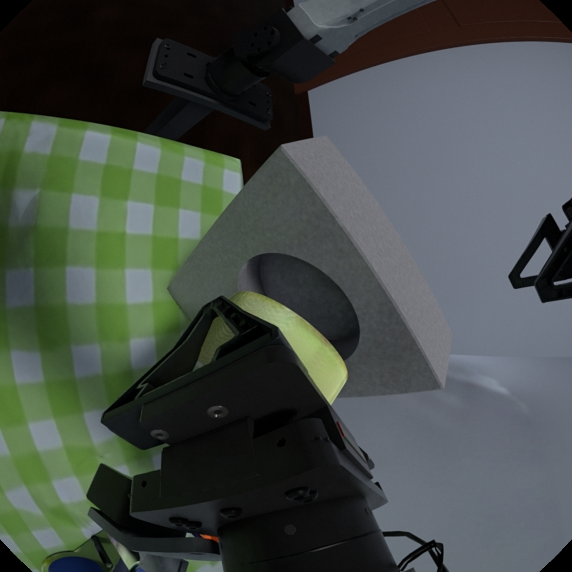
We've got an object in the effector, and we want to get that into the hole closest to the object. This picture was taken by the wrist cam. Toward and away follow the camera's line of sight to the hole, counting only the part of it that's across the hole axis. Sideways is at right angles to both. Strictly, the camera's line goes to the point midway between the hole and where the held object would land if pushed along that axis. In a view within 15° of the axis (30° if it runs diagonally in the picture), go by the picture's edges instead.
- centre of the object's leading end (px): (285,343)
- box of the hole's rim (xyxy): [237, 253, 360, 364]
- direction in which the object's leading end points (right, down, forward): [0.58, -0.66, 0.48]
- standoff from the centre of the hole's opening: 15 mm
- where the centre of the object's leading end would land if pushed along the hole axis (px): (298,327)

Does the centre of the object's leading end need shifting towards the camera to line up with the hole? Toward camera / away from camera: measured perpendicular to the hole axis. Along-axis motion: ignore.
yes

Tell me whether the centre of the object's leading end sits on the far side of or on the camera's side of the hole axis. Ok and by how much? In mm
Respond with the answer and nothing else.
far side, 5 mm

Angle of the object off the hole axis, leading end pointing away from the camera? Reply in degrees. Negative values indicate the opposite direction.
-13
